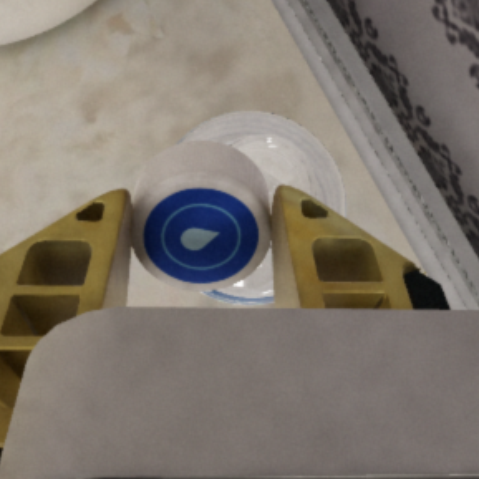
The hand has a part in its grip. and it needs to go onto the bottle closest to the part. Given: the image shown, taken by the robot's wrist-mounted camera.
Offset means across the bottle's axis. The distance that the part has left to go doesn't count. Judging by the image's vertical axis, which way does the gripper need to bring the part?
Up
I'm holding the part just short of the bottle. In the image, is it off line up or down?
down
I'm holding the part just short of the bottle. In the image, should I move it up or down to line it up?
up
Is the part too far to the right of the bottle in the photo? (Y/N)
N
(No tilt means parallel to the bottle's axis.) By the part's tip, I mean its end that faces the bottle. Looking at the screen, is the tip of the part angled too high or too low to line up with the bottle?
Too high
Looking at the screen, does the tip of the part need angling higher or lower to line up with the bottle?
Lower
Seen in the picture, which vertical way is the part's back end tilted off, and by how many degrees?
Down, 37°
